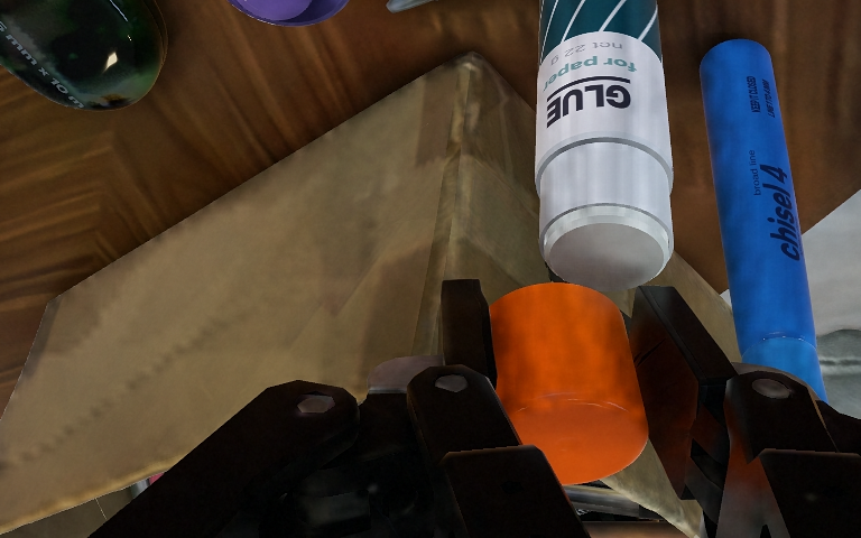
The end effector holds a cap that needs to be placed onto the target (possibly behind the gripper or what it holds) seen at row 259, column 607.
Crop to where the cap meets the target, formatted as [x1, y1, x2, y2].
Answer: [400, 198, 740, 538]
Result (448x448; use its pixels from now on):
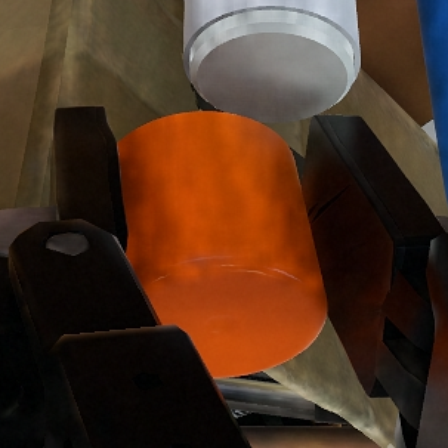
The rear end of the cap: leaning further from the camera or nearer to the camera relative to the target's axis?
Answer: Nearer
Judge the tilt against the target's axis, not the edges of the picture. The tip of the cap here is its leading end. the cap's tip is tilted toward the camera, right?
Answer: no
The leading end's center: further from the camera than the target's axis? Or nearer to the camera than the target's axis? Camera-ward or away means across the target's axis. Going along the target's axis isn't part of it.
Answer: Further
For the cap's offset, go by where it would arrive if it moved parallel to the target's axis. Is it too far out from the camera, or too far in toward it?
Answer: Too far out from the camera, 8 mm.
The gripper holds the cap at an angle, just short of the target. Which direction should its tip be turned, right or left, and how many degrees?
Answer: Right, 7 degrees
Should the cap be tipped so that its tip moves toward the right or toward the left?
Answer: Its tip should move toward the right.
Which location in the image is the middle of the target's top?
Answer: [272, 80]
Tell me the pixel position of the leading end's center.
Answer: [197, 176]
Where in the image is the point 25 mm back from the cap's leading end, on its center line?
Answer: [216, 324]
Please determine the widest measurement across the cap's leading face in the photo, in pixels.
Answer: 196 px
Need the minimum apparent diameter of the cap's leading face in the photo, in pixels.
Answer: 125 px
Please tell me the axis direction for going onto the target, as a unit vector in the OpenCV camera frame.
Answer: [0.10, -0.79, 0.60]
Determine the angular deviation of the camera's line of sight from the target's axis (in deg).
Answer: 52 degrees
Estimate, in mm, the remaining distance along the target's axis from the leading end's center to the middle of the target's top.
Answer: 11 mm
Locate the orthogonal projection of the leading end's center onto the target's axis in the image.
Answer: [274, 142]
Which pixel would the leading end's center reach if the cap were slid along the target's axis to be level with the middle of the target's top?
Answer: [198, 115]
